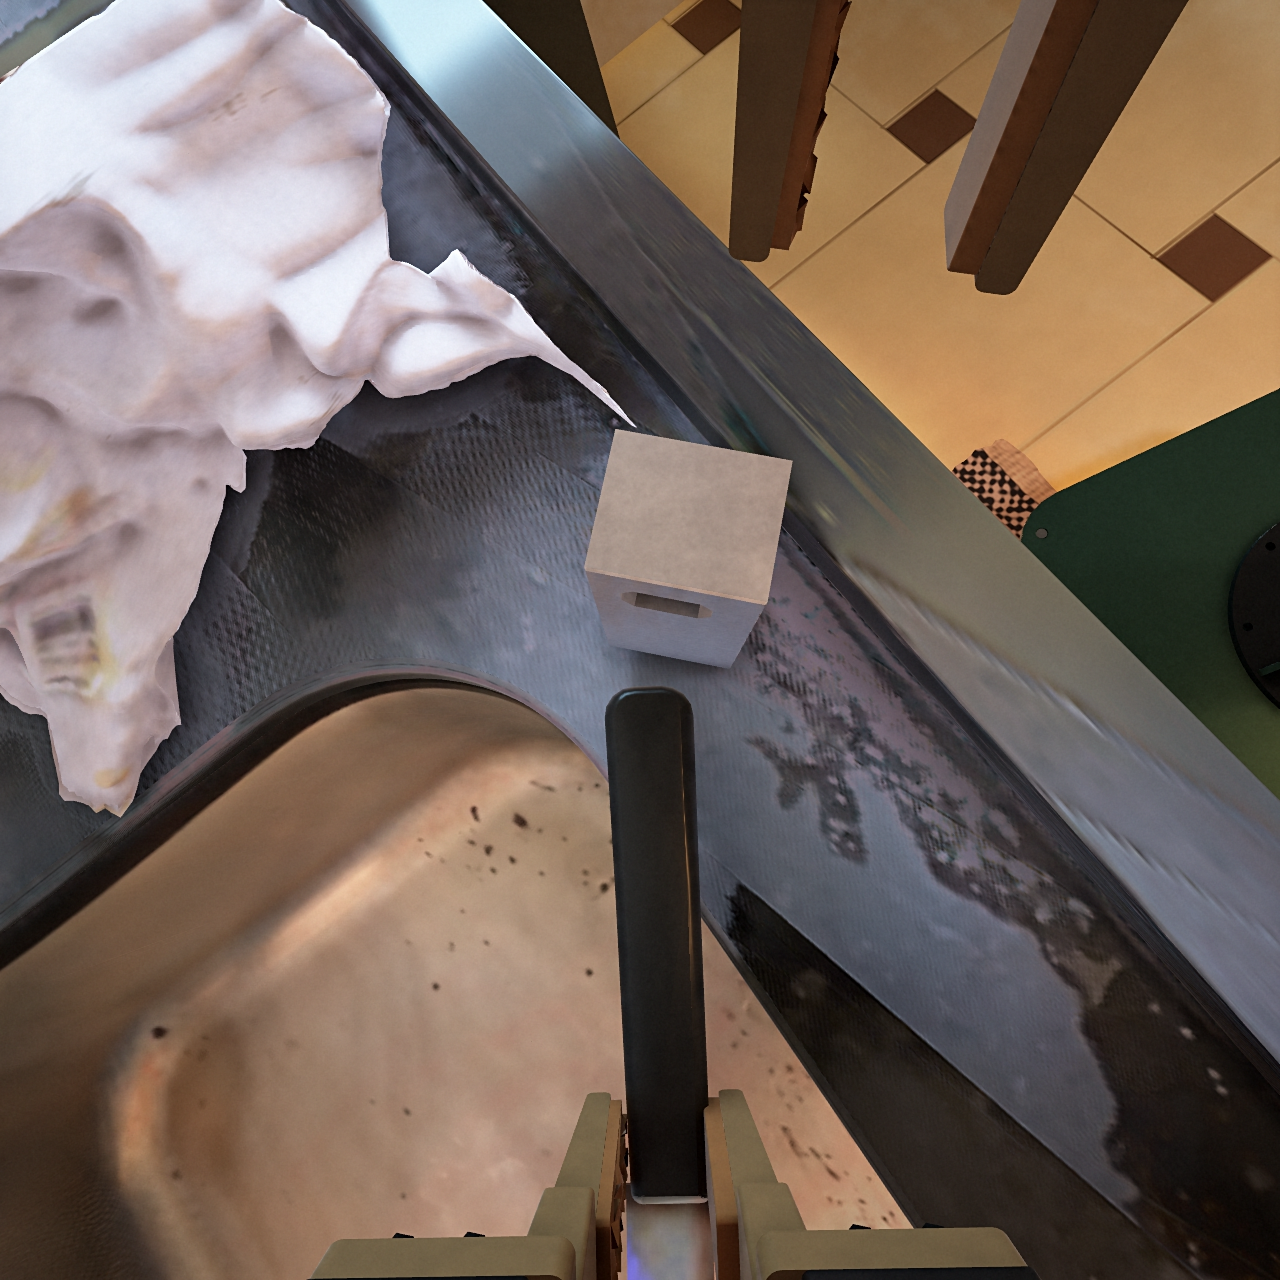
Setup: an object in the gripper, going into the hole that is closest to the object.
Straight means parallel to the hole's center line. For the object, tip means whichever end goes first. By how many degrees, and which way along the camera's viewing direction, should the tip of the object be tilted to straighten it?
4° toward the camera
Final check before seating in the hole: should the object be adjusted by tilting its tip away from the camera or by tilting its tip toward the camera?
It should be adjusted by tilting its tip 4° toward the camera.
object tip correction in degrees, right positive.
14
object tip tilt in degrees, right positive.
-14
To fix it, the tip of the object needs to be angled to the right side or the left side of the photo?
It needs to be angled to the right side.
